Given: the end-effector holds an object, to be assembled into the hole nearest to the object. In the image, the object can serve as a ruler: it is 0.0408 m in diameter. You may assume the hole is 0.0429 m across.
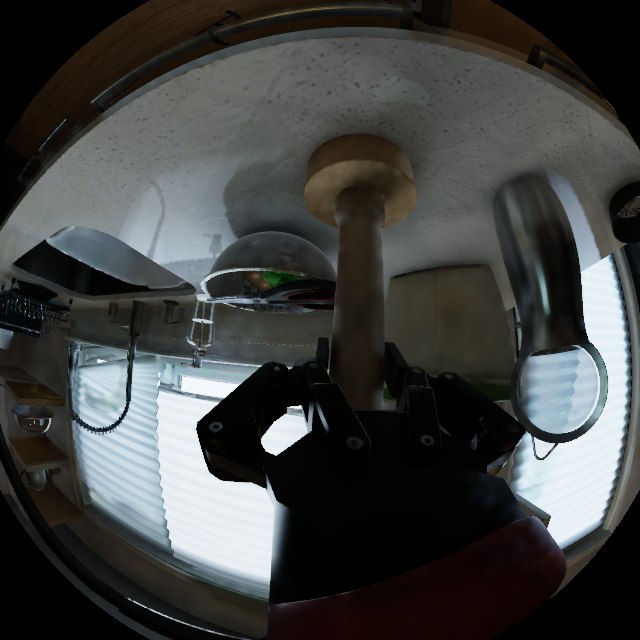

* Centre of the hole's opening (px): (360, 201)
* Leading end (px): (359, 201)
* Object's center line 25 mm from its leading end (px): (360, 224)
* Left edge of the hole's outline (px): (335, 202)
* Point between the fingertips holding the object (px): (355, 352)
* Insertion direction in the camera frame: [0.05, -0.98, 0.21]
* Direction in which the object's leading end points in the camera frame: [0.07, -0.97, 0.22]
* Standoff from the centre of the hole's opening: 0.0020 m
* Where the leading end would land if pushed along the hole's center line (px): (359, 199)
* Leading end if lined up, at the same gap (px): (360, 203)

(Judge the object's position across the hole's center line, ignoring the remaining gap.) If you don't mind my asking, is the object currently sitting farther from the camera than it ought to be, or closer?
closer

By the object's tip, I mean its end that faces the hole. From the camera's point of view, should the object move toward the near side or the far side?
Toward the far side.

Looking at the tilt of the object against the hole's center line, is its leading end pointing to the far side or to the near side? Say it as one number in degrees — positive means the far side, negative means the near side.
1
